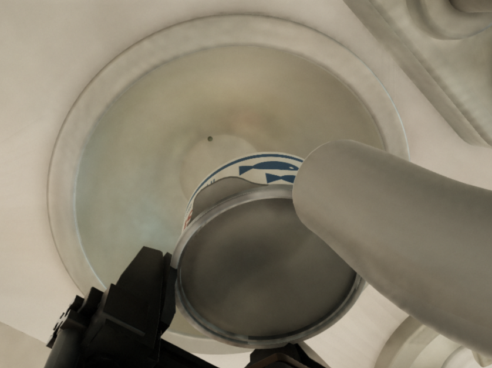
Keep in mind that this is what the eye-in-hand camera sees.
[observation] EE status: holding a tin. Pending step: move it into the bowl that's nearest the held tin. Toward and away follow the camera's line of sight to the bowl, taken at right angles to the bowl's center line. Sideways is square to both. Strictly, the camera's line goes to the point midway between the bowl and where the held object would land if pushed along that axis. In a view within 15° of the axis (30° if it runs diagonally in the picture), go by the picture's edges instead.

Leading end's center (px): (261, 226)
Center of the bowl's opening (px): (239, 216)
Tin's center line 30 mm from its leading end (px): (267, 274)
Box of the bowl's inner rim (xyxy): [73, 47, 389, 340]
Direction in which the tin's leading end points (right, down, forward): [-0.01, -0.53, 0.85]
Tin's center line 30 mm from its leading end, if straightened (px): (281, 266)
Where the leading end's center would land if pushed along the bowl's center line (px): (249, 200)

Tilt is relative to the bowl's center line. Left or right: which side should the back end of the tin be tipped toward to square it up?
Right

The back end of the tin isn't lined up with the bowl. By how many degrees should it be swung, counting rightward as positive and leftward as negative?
+9.6°

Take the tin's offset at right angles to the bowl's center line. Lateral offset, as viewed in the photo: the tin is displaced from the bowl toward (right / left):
Right

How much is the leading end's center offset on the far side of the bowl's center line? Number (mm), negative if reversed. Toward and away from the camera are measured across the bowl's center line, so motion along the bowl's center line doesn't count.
-5.1

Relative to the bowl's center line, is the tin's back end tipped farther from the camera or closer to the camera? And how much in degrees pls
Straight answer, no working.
Farther, 2.5°
